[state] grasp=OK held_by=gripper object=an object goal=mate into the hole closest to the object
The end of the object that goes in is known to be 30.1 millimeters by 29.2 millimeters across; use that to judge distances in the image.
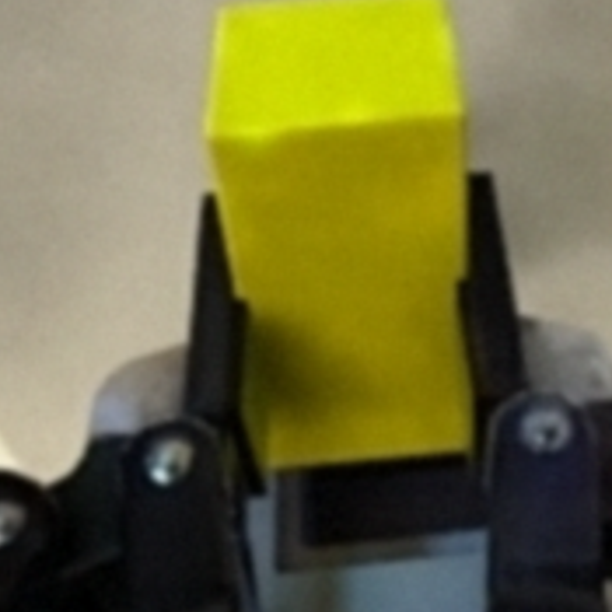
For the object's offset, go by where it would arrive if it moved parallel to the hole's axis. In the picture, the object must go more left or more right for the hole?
More right
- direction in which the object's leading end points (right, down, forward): [0.07, 0.77, 0.64]
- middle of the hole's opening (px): (396, 456)
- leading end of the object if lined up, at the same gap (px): (392, 413)
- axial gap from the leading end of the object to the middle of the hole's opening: 10 mm
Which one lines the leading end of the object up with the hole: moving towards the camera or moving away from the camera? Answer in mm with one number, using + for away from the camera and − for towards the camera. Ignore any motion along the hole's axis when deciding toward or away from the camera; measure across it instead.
-6
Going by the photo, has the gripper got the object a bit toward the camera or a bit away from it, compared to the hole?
A bit away from the camera, 6 mm.
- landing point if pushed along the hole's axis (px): (369, 429)
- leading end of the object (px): (364, 386)
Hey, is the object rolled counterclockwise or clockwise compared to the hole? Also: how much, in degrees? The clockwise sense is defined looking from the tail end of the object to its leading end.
1 degree clockwise
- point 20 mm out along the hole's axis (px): (388, 370)
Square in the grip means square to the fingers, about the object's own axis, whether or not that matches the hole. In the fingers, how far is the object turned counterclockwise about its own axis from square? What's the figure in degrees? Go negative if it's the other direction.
1
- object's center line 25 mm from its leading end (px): (351, 268)
